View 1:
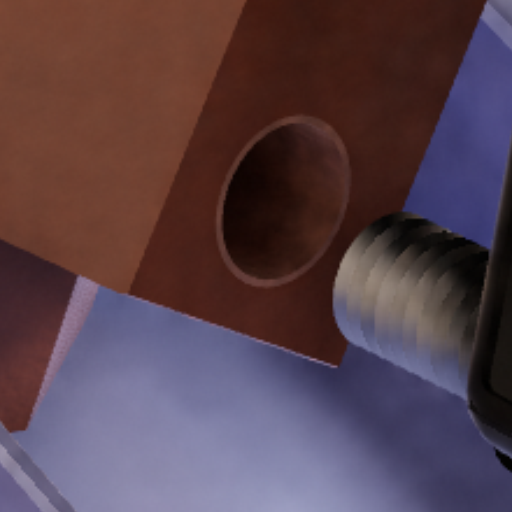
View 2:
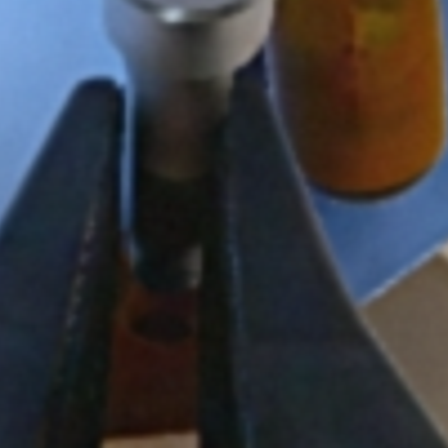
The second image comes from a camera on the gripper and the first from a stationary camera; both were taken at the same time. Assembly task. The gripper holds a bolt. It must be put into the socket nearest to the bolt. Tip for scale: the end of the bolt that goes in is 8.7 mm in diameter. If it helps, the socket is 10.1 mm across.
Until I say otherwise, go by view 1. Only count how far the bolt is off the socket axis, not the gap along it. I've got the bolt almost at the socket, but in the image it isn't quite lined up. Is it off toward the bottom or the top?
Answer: bottom
